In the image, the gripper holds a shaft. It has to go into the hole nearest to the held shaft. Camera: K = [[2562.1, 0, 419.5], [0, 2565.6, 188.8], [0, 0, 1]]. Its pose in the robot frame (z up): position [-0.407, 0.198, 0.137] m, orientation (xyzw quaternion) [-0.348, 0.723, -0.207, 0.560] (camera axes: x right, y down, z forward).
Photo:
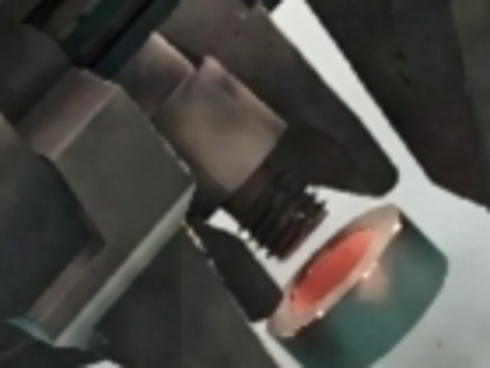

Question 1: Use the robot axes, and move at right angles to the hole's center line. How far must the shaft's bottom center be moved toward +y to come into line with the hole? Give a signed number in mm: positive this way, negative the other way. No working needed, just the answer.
0

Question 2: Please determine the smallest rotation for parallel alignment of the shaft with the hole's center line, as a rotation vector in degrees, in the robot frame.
[6, -12, 0]

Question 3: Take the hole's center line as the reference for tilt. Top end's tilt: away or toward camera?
away

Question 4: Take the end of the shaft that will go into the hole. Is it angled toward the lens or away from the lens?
Toward the lens

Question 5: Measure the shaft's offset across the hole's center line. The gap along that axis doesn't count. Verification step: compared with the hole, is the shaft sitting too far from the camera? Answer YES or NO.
YES

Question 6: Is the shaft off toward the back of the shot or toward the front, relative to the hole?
Toward the back

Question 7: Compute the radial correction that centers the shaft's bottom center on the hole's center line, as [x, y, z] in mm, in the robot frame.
[-4.8, 0.1, 0.0]

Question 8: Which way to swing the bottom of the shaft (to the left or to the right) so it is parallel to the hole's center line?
left

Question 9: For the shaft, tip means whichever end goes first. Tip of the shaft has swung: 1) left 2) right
2
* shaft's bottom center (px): (308, 236)
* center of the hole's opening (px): (332, 269)
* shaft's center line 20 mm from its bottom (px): (198, 141)
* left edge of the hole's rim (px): (292, 309)
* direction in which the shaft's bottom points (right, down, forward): [0.75, 0.66, 0.07]
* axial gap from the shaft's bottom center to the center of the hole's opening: 4 mm
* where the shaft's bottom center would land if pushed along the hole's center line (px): (329, 258)
